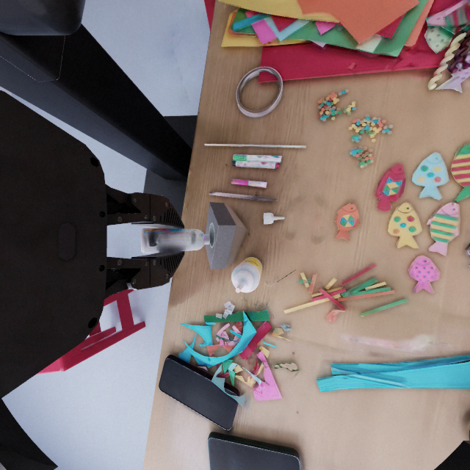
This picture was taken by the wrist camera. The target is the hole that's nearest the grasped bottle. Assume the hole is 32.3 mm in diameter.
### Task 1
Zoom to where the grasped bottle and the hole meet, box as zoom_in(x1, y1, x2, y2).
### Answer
zoom_in(140, 180, 260, 300)
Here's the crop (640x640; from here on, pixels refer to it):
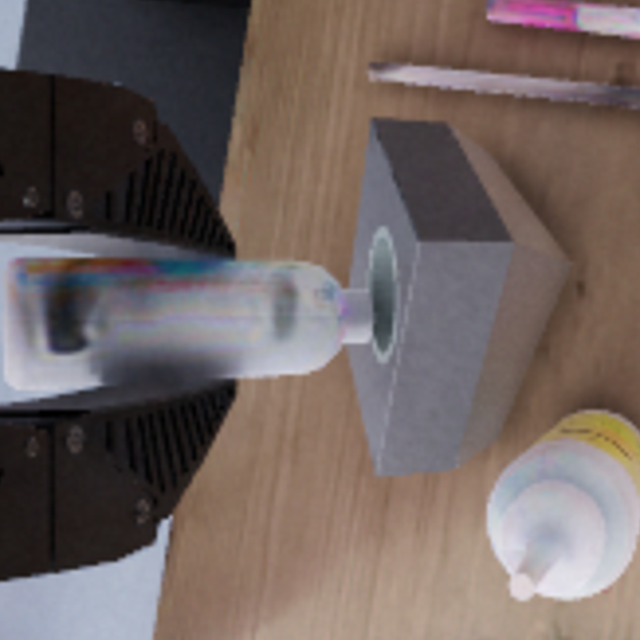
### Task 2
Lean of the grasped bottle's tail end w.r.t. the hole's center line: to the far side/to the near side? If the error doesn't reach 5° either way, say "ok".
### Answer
near side
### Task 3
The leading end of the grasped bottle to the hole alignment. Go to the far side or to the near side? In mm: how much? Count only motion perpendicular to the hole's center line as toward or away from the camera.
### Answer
Unclear from this view: probably between 12.0 mm to the near side and 9.0 mm to the far side. I'd look again from closer, or from another side.
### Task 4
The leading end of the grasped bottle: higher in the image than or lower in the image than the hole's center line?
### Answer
lower
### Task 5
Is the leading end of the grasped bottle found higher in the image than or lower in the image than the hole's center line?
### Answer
lower
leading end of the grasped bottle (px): (363, 315)
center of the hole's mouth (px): (381, 295)
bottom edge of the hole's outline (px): (382, 353)
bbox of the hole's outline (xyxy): [369, 237, 395, 353]
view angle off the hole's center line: 77°
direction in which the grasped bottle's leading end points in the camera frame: [0.85, 0.00, 0.53]
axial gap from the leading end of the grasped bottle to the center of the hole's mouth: 3.5 mm
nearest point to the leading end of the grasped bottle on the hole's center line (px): (369, 295)
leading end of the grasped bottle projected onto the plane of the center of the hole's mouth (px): (375, 315)
